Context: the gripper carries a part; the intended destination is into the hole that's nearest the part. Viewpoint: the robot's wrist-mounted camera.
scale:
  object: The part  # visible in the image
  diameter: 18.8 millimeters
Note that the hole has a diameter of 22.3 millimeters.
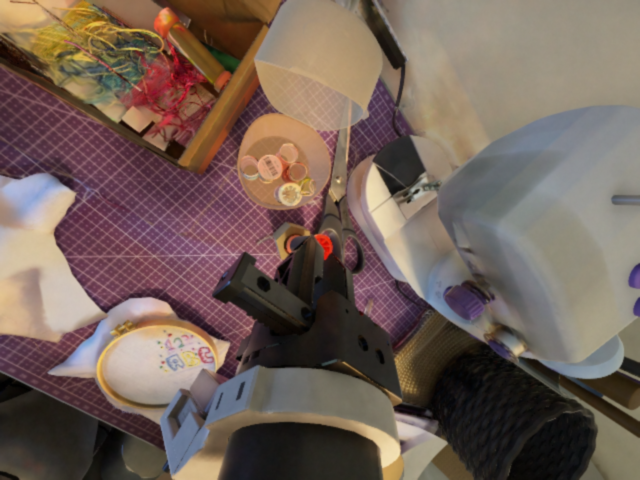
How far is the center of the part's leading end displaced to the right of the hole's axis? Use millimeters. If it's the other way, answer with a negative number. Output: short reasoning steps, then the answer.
Leading end at [296, 245], hole at [295, 245]
Gap along the axis ≈ 3.8 mm
Pushed straight in, it lands at [295, 244]
Its miss has a component of 0.0 px right
Scale that way ≈ 1.05 px/mm
Offset = 0.0 / 1.05 = 0.0 mm
Final answer: 0.0
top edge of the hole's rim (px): [295, 233]
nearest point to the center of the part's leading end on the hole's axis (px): [296, 245]
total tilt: 14°
